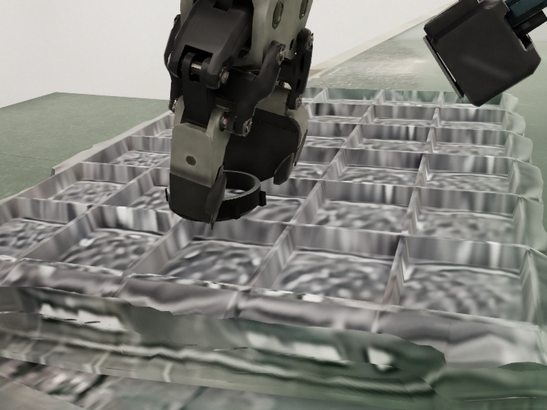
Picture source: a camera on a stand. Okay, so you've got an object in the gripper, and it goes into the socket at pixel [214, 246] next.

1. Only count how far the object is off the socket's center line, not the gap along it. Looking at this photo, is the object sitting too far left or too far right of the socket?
It's sitting too far right.

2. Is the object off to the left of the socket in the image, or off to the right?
It's off to the right.

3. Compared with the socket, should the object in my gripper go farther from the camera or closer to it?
It should go closer to the camera.
